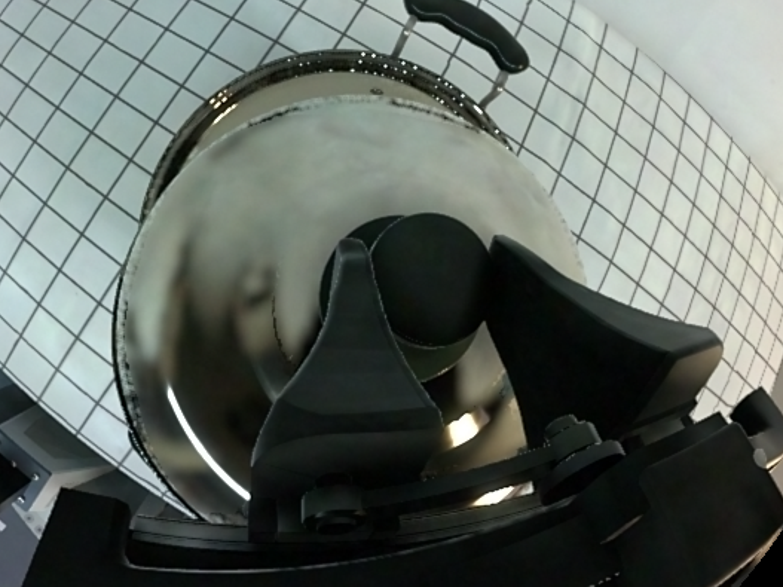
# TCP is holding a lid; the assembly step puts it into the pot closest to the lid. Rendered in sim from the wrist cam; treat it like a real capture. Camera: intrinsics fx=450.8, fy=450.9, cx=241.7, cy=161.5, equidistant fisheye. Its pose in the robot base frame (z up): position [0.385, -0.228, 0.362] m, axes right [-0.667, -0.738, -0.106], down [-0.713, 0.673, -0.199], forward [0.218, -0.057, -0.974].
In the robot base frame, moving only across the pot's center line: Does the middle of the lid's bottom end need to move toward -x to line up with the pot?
no

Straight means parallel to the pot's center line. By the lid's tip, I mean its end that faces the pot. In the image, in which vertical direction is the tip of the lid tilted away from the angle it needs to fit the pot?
Down

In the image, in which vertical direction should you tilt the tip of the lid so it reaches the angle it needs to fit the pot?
Up

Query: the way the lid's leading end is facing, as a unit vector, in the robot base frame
[-0.16, 0.24, -0.96]

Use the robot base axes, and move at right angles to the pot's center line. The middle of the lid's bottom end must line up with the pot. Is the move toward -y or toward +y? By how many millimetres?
18.1 mm -y

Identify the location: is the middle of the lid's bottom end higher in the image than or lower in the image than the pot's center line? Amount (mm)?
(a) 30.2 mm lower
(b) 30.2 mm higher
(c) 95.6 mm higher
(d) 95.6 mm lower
a

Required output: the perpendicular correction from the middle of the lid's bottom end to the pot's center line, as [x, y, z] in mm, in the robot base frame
[24.4, -18.1, 0.0]

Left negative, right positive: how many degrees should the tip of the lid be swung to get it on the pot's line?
4°

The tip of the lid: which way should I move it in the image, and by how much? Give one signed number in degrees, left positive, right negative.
-4°
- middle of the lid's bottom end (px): (369, 322)
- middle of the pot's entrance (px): (348, 251)
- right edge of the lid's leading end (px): (575, 301)
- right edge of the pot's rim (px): (535, 240)
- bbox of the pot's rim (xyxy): [141, 53, 535, 450]
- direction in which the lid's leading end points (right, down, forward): [0.04, 0.47, 0.88]
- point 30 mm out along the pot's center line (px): (357, 251)

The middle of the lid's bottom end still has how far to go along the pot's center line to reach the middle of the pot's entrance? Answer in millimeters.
Hard to tell when looking along the axis: about 24 to 49 mm. A look from the side would settle it.
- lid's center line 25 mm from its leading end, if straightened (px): (381, 332)
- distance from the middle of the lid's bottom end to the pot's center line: 30.3 mm
